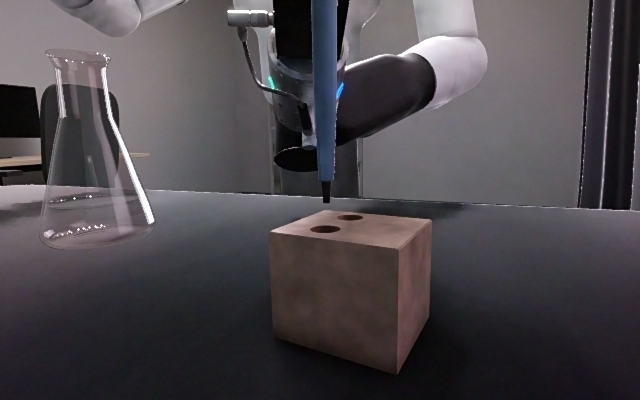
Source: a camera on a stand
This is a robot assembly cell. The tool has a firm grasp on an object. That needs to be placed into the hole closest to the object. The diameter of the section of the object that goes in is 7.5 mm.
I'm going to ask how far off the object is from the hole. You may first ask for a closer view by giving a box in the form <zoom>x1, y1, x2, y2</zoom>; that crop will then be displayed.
<zoom>260, 110, 400, 250</zoom>
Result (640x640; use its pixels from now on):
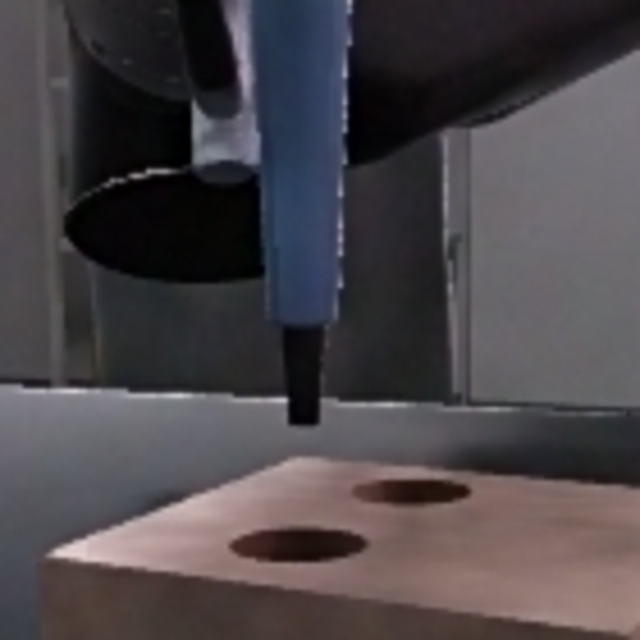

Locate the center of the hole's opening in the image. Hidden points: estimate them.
(298, 544)

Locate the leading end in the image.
(304, 424)

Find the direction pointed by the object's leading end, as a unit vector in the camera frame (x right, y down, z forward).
[0.01, 0.99, 0.15]

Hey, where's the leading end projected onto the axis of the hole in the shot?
(296, 415)

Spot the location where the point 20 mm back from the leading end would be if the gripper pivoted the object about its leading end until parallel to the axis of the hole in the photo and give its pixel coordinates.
(299, 184)

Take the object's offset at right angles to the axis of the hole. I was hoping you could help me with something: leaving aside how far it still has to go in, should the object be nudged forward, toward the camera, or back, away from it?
back

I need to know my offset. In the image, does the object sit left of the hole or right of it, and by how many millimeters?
Right of it, 0.7 mm

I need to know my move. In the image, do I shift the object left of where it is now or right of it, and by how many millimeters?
Left of it, 0.7 mm

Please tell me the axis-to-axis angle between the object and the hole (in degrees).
1
